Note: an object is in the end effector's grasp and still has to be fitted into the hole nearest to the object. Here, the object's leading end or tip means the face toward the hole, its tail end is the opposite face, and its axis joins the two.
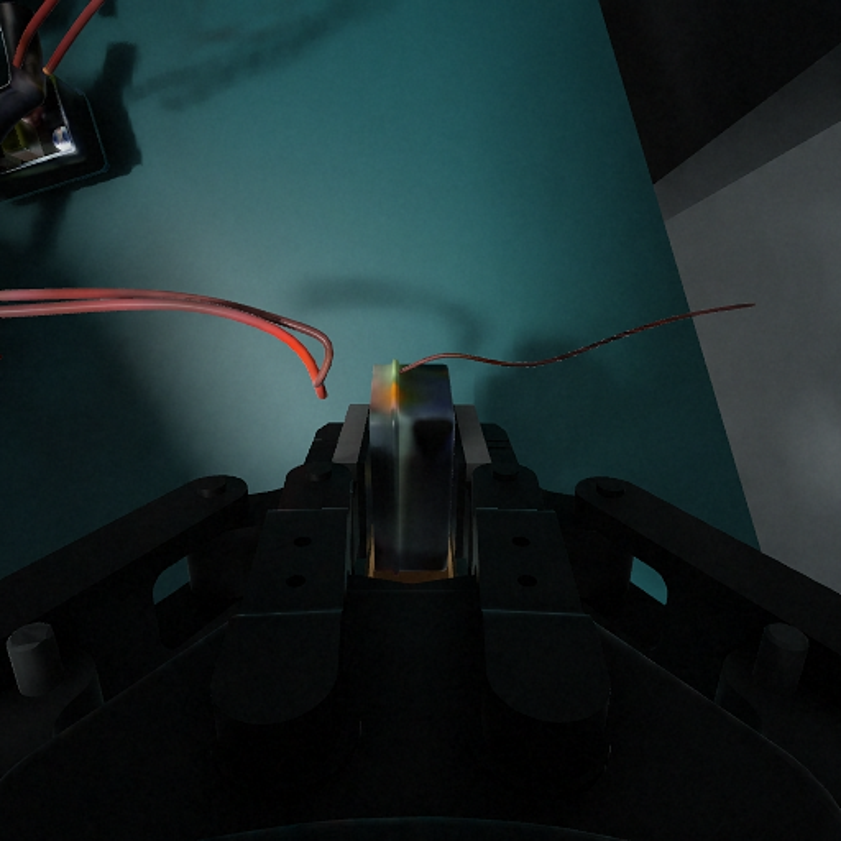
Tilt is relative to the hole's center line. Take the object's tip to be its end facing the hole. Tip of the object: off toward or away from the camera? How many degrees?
Away, 7.8°
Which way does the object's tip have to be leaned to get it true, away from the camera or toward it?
Toward
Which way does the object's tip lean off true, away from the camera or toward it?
Away
